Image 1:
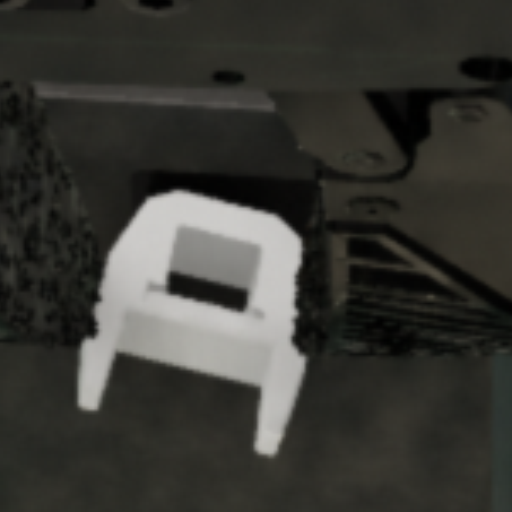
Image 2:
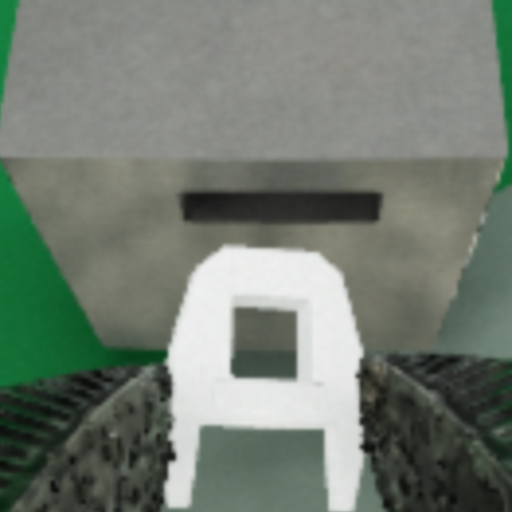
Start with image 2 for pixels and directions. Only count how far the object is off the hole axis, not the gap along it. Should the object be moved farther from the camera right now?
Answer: Yes

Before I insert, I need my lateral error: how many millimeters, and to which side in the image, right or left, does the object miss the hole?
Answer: 2 mm, left

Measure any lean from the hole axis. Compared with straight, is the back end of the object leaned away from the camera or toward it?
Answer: Away from the camera

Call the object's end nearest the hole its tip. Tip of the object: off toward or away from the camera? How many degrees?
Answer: Toward, 7°
